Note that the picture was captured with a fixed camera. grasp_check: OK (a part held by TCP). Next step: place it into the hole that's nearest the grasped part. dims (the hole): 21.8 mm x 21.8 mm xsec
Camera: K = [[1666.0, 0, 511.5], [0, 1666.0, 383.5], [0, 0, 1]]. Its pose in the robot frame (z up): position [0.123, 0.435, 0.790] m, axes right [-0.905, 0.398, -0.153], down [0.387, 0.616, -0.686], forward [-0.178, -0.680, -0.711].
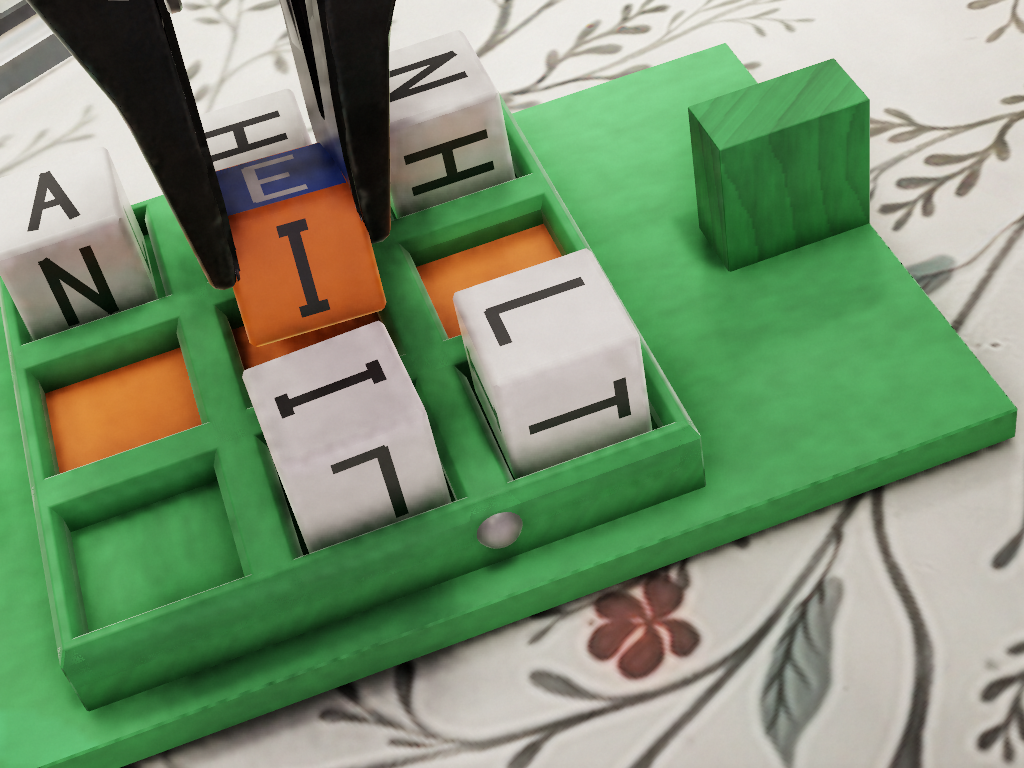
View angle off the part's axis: 65°
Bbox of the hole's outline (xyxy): [215, 255, 404, 406]
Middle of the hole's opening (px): (307, 328)

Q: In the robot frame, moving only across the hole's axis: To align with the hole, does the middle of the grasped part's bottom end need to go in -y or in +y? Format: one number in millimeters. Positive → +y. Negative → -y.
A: 0.1

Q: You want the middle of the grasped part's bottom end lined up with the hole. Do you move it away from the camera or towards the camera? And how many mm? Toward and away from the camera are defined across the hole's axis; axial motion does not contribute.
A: Towards, 0.3 mm

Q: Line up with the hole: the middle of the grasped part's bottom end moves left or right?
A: Left

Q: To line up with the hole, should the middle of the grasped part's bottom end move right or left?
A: Left

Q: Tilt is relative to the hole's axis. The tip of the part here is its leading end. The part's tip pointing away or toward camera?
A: toward

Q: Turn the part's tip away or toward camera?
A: away

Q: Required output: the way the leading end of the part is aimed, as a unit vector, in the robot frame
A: [0.07, 0.26, -0.96]

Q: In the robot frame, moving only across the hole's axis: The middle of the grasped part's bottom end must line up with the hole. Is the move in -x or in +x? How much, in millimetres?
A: +x, 1.6 mm
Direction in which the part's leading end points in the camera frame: [0.19, 0.85, 0.50]
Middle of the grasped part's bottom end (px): (309, 302)
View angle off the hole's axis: 48°

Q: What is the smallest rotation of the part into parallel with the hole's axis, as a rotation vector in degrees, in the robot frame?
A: [-15, 4, 0]
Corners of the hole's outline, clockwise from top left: (215, 304), (362, 255), (404, 352), (247, 406)
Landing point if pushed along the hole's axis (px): (316, 323)
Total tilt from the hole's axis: 16°
